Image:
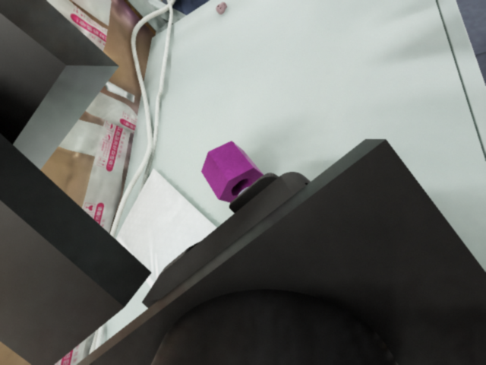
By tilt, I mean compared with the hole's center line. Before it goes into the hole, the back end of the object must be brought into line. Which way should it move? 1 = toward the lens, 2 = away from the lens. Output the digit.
1
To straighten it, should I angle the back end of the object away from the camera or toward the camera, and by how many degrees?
Toward the camera, 7 degrees
